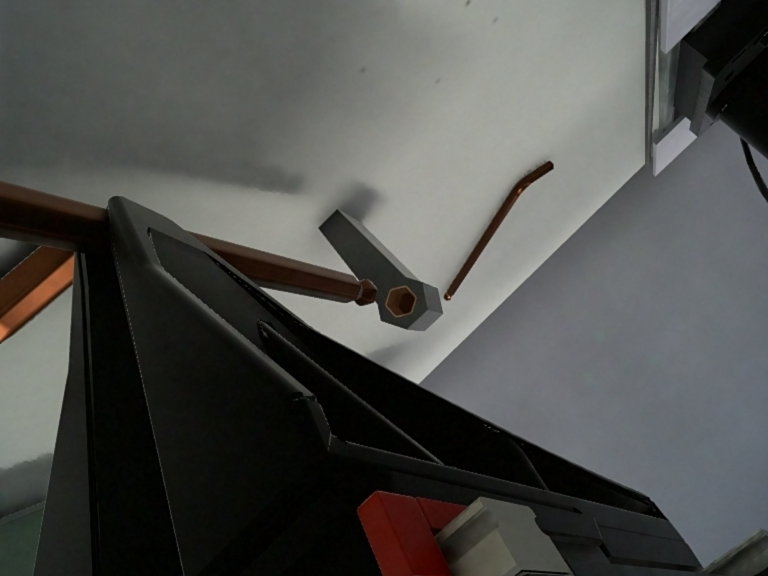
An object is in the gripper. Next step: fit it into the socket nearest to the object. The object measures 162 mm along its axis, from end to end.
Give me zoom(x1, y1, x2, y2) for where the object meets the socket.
zoom(310, 230, 460, 380)
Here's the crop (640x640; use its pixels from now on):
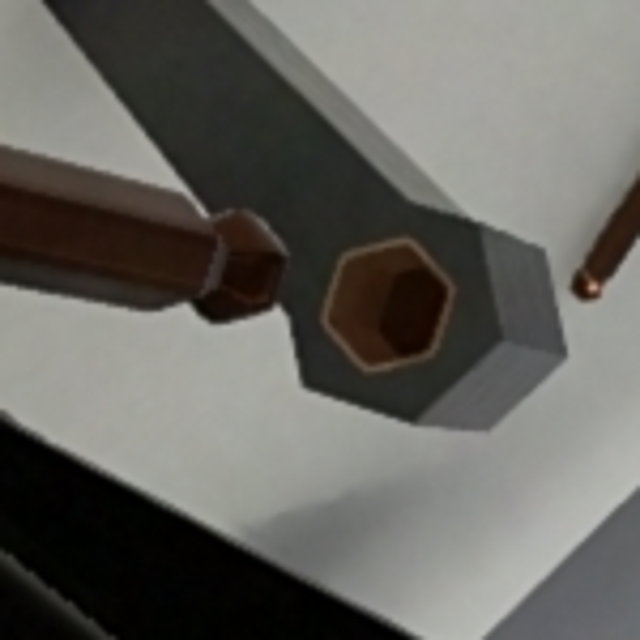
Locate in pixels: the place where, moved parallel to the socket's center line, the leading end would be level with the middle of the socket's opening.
(349, 297)
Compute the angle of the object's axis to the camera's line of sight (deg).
31°
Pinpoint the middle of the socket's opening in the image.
(387, 304)
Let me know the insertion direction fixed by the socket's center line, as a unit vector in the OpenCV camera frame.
[0.28, 0.09, 0.96]
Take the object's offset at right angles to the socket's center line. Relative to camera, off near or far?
Far
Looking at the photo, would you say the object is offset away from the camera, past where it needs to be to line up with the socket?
Yes
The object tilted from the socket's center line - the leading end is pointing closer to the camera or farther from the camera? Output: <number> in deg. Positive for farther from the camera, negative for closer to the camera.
-13
